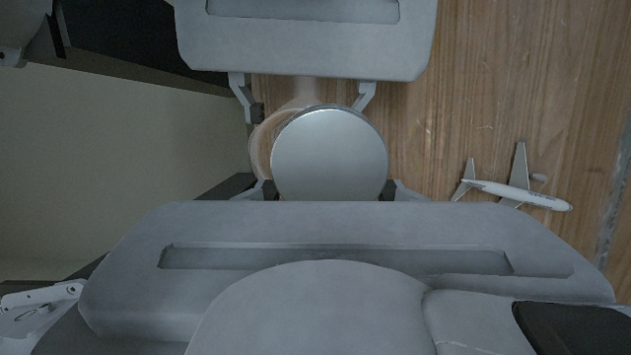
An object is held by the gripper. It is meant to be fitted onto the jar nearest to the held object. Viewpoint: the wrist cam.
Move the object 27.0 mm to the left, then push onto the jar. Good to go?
No. Tilt the object's back end 9.4° toward the top of the picture, pivoting on its leading end. Then make that move, and push it straight on.
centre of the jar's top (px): (296,157)
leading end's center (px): (329,162)
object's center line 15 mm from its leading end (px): (329,169)
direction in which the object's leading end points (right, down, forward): [0.05, -0.40, 0.92]
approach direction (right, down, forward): [0.05, -0.24, 0.97]
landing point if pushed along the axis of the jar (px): (329,158)
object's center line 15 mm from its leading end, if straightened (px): (329,166)
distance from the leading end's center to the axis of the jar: 27.0 mm
